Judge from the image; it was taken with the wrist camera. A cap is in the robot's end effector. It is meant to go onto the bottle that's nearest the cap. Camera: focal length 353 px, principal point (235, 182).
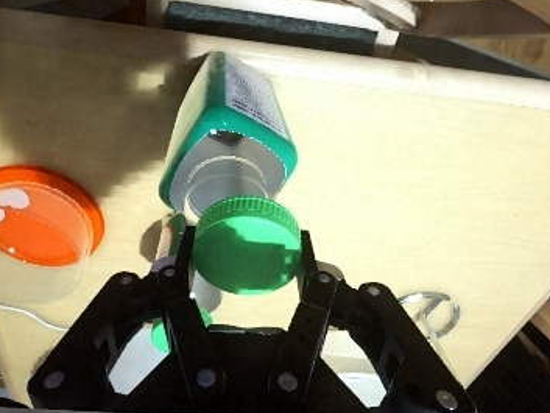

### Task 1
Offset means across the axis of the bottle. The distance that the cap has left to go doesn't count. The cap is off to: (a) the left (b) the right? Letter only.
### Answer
b
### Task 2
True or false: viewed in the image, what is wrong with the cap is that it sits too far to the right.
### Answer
True
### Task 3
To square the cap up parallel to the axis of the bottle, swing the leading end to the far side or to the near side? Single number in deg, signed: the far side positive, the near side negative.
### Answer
1.0
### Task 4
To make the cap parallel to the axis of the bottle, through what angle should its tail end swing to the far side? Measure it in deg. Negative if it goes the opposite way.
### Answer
-1.0
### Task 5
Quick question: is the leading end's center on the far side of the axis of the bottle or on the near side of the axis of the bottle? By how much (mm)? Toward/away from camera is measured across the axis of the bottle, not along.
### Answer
3.8 mm to the far side
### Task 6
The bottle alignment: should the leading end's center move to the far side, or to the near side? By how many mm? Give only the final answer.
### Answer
3.8 mm to the near side
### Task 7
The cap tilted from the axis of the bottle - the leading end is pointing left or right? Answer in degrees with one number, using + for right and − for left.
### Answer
4.6
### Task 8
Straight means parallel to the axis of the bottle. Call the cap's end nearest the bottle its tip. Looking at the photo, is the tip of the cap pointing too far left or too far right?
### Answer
It's pointing too far right.
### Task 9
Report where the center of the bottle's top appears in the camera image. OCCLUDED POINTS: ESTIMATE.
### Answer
(226, 196)
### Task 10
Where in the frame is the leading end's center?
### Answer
(247, 237)
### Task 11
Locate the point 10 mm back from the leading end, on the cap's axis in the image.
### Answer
(247, 250)
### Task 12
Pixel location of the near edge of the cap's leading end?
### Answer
(246, 195)
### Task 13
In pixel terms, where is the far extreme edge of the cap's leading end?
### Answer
(248, 273)
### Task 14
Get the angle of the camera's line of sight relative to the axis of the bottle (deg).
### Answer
35.0
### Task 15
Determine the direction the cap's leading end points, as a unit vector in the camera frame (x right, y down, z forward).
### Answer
[0.06, -0.56, 0.83]
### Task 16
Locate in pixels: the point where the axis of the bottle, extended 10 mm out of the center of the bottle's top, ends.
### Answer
(227, 205)
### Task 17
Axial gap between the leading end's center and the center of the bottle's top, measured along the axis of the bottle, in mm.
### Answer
36.0 mm
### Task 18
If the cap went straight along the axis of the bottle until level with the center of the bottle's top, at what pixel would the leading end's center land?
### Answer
(244, 200)
